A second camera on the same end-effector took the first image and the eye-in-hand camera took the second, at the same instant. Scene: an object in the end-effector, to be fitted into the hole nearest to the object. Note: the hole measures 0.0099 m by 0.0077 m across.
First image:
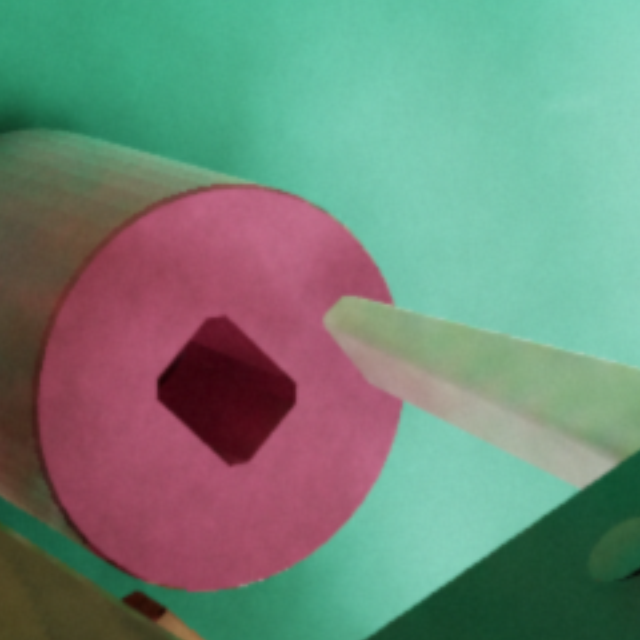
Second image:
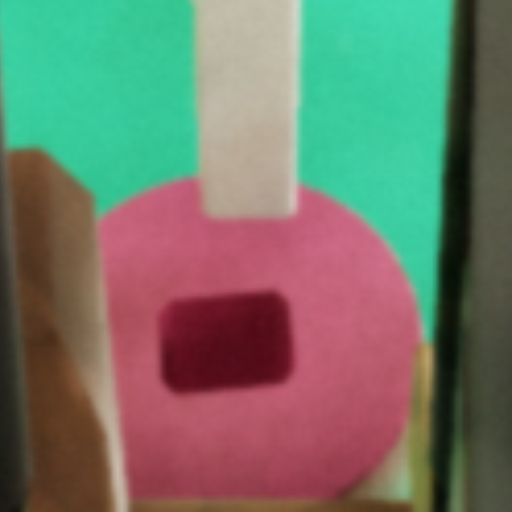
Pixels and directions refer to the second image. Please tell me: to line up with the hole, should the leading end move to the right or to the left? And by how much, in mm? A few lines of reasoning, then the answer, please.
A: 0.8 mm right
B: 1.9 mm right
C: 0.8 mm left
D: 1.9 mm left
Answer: Leading end at (249, 204), hole at (226, 341)
Gap along the axis ≈ 5.7 mm
Pushed straight in, it lands at (249, 242)
Its miss has a component of 25.0 px to the right
Scale that way ≈ 13.3 px/mm
Offset = 25.0 / 13.3 = 1.9 mm
So: D

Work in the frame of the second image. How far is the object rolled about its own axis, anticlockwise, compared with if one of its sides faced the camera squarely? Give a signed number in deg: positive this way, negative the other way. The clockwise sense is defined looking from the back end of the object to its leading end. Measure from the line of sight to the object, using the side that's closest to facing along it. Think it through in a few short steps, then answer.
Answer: Across its leading end, its midline runs from (202, 204) to (295, 204)
Square to the camera, that would run from (202, 205) to (295, 202)
So it's rolled about 2° clockwise
So: -2

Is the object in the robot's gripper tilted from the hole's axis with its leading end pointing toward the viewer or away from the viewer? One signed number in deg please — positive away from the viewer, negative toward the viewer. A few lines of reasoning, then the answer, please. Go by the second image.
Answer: Leading end at (249, 204)
20 mm back along its center line: (247, 56)
If it were straight, that would be at (247, 56)
The difference has a component of 0.3 px toward the viewer
At about 12.17 px/mm, that's 0.3 / 12.17 = 0.0 mm
Its back end leans asin(0.0 / 20) = 0° that way
So: 0

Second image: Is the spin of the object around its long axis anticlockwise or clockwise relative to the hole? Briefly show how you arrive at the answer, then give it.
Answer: Across its leading end, its midline runs from (202, 204) to (295, 204)
Matched to the hole, that would run from (202, 208) to (295, 200)
So it's rolled about 6° clockwise
So: Clockwise

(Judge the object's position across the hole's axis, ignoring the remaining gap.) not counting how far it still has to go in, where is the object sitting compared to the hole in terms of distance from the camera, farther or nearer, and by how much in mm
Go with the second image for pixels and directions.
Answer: farther, 8.2 mm

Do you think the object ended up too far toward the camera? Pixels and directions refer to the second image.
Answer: No
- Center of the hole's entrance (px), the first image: (227, 391)
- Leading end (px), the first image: (357, 338)
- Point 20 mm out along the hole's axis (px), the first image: (363, 450)
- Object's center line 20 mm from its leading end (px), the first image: (508, 393)
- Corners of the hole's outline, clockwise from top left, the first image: (216, 306), (305, 391), (238, 474), (147, 390)
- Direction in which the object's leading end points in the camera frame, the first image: [-0.43, -0.16, 0.89]
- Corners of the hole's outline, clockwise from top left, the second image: (156, 301), (287, 288), (297, 382), (162, 396)
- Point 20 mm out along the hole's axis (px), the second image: (222, 204)
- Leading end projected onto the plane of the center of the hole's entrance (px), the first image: (319, 324)
